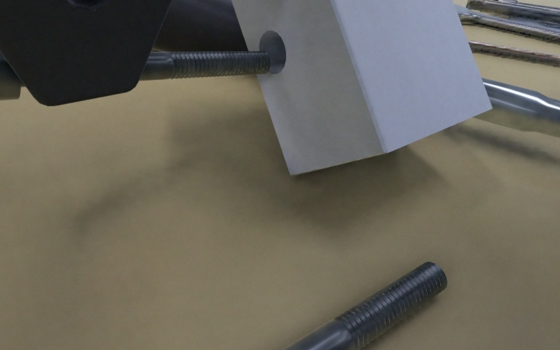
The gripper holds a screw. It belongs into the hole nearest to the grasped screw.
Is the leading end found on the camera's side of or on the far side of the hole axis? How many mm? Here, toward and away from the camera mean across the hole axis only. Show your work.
Leading end at (265, 62), hole at (272, 52)
Gap along the axis ≈ 1.3 mm
Pushed straight in, it lands at (269, 61)
Its miss has a component of 3.9 px away from the camera
Scale that way ≈ 2.82 px/mm
Offset = 3.9 / 2.82 = 1.4 mm
Answer: Far side, 1.4 mm
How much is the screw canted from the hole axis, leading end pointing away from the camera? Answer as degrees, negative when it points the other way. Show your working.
If it were straight, the screw would be seen about 53° from end-on
It's seen about 51° from end-on
Its rear end leans 53 - 51 = 2° towards the camera, so its leading end points away from the camera
Answer: 2
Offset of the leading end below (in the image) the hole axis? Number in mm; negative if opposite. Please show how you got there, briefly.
Leading end at (265, 62), hole at (272, 52)
Gap along the axis ≈ 1.3 mm
Pushed straight in, it lands at (269, 61)
Its miss has a component of 8.7 px down in the image
Scale that way ≈ 4.7 px/mm
Offset = 8.7 / 4.7 = 1.9 mm
Answer: 1.9
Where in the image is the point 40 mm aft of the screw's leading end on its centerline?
(64, 68)
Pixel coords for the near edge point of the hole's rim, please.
(285, 50)
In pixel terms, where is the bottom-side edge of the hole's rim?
(275, 74)
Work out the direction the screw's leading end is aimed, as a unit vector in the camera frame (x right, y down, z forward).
[0.75, -0.12, 0.65]
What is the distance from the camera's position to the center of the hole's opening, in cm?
9.2 cm
